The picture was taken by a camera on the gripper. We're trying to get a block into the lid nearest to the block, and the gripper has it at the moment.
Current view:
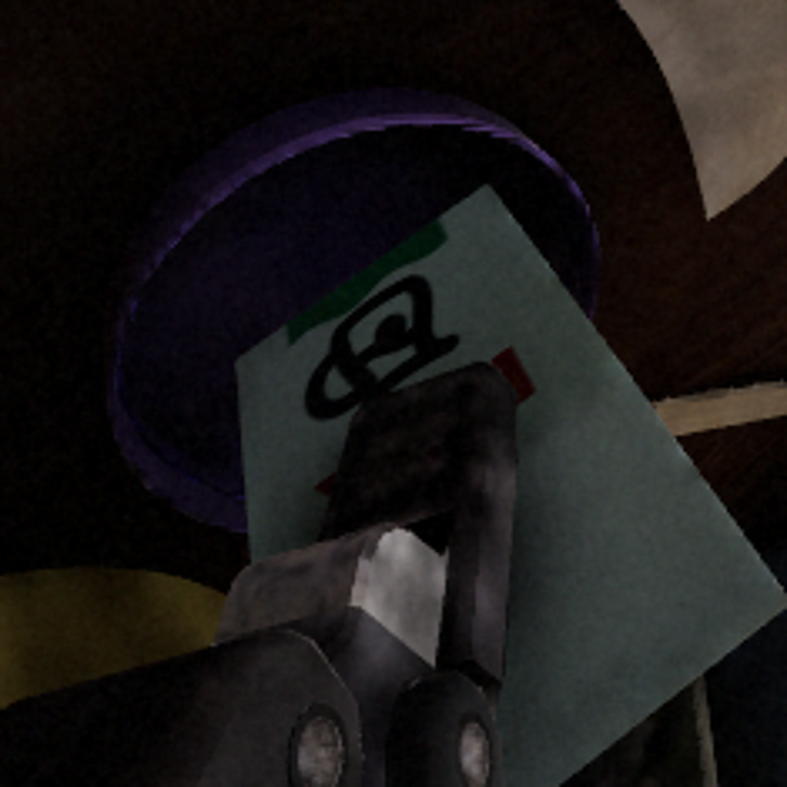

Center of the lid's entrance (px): (385,344)
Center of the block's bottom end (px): (441,361)
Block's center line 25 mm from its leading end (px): (480,452)
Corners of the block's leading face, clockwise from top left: (232,358), (488,178), (616,363), (399,524)
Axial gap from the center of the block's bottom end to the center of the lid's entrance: 10.3 mm
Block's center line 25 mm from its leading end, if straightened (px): (499,460)
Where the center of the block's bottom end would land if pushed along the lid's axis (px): (421,326)
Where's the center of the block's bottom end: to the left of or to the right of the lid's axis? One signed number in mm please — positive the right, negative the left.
+7.4
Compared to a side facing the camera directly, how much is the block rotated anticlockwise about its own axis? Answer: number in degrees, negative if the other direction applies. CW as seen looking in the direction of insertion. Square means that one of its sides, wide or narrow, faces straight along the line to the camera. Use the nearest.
+13
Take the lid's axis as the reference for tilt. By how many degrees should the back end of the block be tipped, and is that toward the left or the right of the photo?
5°, toward the right.
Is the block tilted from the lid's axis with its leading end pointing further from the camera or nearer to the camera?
Further
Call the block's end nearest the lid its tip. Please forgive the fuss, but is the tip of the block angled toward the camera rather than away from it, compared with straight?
No
